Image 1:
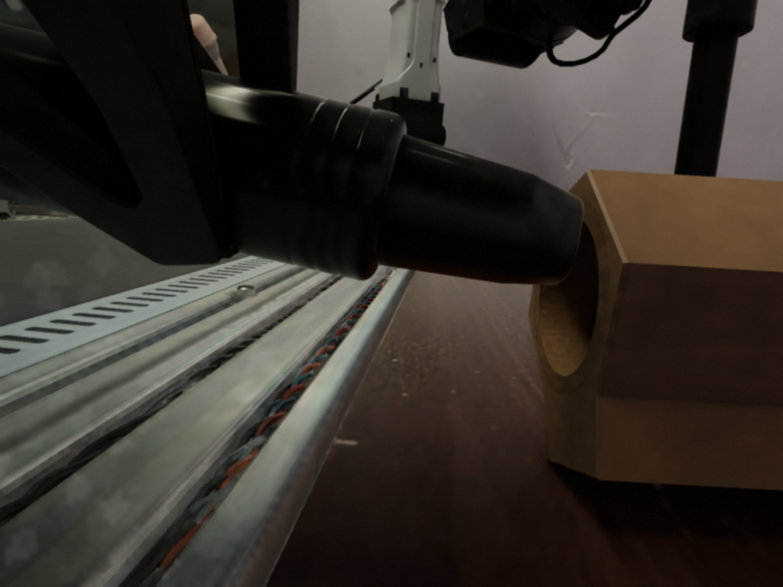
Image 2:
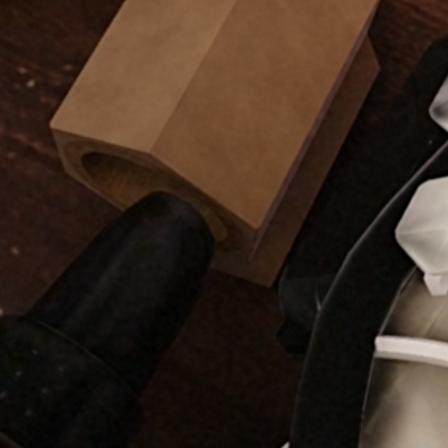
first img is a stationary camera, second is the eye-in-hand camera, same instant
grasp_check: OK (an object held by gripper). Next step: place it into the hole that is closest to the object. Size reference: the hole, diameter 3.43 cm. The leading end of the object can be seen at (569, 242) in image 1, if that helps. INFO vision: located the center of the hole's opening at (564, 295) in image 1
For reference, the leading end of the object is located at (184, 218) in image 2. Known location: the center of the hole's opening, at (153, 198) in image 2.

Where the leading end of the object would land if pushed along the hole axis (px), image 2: (195, 198)
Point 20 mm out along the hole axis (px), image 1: (472, 290)
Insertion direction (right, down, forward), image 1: [1.00, 0.06, 0.01]
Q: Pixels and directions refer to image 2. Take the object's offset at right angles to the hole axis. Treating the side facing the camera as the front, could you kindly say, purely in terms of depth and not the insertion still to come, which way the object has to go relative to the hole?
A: Toward the back
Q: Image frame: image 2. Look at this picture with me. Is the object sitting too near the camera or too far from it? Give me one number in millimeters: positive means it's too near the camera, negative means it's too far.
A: +14.8 mm
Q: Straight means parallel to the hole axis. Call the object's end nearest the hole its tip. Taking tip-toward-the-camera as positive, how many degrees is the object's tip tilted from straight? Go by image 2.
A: -7 degrees
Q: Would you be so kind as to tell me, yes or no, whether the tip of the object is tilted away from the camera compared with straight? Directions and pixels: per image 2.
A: Yes
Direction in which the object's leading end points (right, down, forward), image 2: [0.53, -0.74, 0.42]
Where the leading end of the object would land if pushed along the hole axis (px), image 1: (592, 244)
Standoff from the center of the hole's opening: 0.45 cm
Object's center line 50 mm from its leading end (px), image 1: (313, 184)
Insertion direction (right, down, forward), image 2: [0.46, -0.84, 0.30]
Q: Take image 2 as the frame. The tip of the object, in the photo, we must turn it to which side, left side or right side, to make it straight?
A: left
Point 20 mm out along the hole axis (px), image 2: (106, 281)
